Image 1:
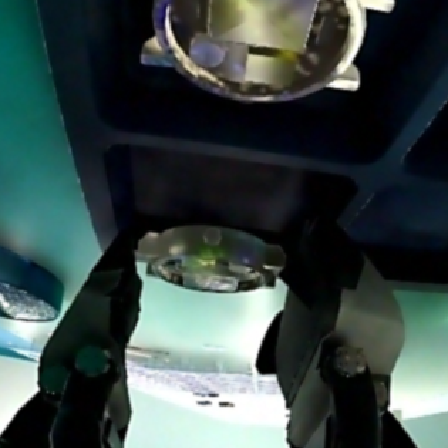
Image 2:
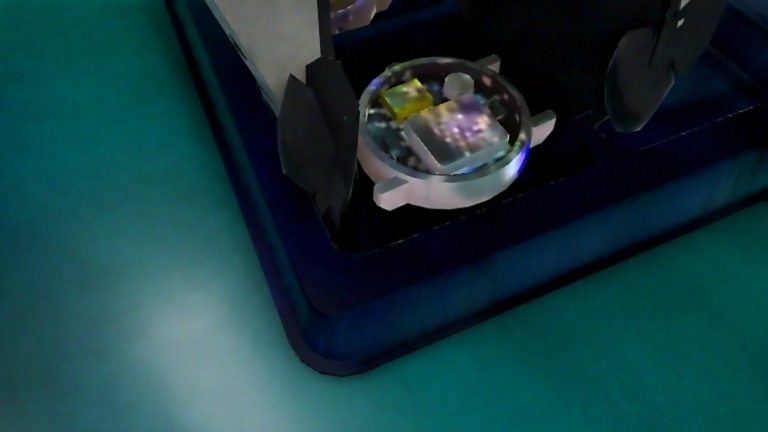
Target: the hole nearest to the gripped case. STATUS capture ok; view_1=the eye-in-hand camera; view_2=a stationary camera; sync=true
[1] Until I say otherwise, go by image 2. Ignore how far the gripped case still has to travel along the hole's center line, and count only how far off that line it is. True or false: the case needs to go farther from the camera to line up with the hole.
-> True
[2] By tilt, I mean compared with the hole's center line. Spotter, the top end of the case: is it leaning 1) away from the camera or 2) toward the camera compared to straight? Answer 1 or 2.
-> 2
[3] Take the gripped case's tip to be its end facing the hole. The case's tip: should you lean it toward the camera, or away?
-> toward
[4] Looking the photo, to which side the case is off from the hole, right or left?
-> Right
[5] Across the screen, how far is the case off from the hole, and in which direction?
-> 6.1 mm to the right
